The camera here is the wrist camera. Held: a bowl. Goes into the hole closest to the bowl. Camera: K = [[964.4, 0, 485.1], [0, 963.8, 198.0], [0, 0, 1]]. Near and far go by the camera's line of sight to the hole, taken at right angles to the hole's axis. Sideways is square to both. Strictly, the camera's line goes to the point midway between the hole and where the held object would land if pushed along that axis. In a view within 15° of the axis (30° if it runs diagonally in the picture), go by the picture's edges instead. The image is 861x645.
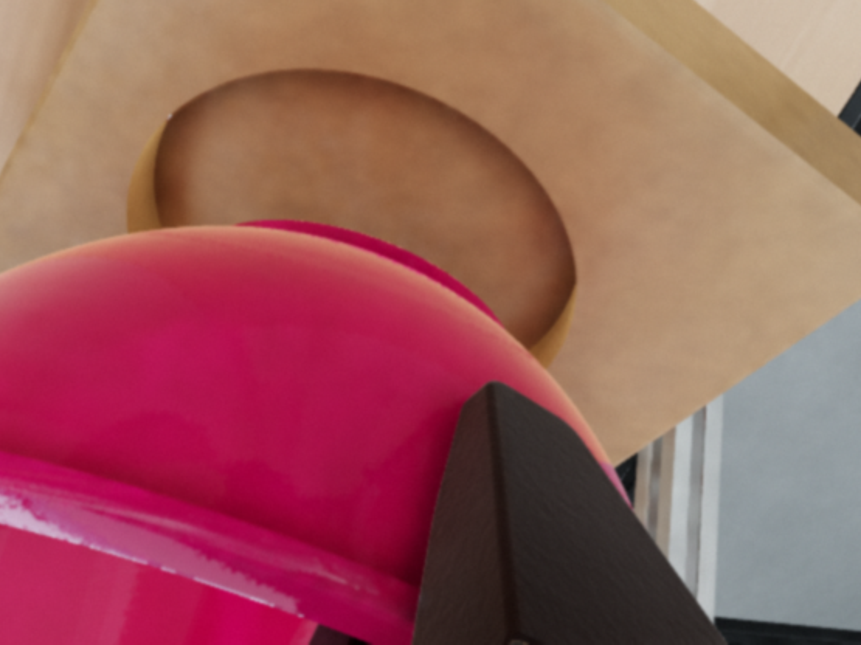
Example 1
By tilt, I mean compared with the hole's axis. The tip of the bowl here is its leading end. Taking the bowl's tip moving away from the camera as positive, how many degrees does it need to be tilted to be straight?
16.0°

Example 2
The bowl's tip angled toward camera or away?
toward

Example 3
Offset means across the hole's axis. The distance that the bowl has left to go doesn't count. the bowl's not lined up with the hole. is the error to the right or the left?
to the right

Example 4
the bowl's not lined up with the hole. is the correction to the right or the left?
to the left

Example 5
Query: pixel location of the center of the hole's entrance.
(347, 273)

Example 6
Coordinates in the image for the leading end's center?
(350, 327)

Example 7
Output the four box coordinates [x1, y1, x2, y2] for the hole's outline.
[127, 68, 576, 430]

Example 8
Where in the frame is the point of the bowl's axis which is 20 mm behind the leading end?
(302, 450)

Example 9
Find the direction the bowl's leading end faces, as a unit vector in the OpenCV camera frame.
[0.24, -0.75, 0.62]

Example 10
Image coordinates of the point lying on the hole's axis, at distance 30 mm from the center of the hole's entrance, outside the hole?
(288, 417)

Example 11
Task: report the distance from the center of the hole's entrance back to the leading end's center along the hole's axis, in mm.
10.8

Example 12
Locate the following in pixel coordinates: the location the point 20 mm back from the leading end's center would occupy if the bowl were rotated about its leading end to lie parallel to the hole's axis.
(311, 430)

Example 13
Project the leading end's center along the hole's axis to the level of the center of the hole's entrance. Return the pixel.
(368, 280)
